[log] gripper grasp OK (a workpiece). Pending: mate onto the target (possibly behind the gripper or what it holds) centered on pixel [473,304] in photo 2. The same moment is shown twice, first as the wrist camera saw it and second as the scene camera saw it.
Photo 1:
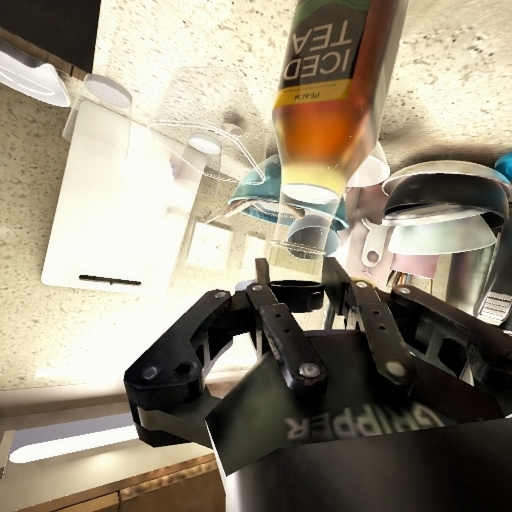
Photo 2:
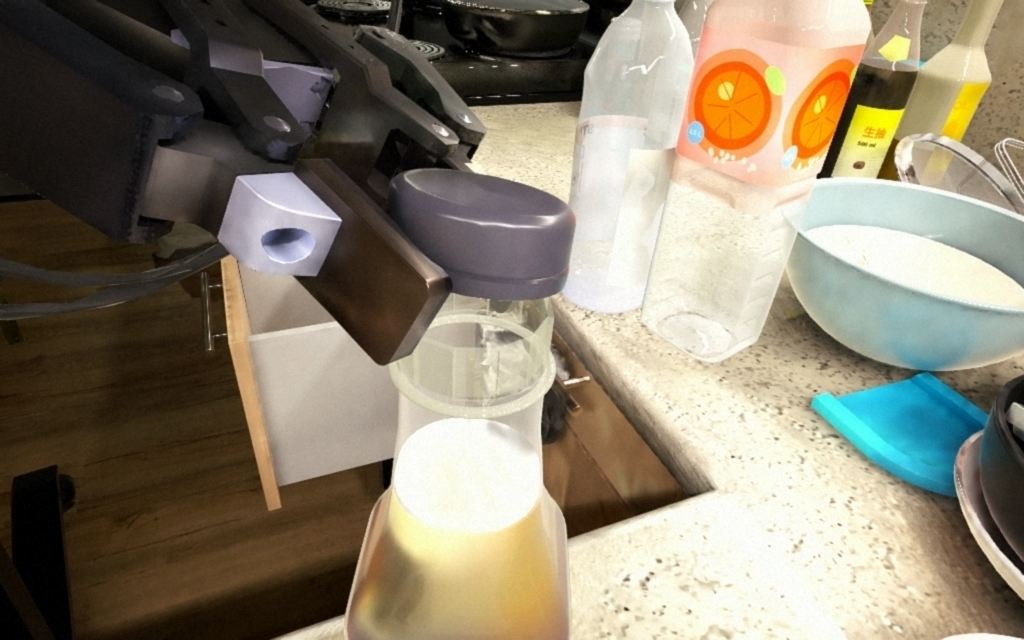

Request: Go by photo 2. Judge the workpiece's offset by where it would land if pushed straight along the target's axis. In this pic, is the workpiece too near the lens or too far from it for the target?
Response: Too far
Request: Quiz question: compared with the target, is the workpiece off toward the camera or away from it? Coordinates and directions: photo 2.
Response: Away from it
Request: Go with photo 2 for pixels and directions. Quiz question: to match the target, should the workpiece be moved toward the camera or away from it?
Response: Toward it
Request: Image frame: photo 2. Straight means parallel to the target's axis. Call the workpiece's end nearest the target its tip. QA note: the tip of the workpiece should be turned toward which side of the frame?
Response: Right
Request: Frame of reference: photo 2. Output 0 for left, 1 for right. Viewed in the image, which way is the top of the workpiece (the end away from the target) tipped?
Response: 1
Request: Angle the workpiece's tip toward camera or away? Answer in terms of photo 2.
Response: away
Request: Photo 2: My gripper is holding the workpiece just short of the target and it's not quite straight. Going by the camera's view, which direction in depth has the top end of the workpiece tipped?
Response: Away from the camera
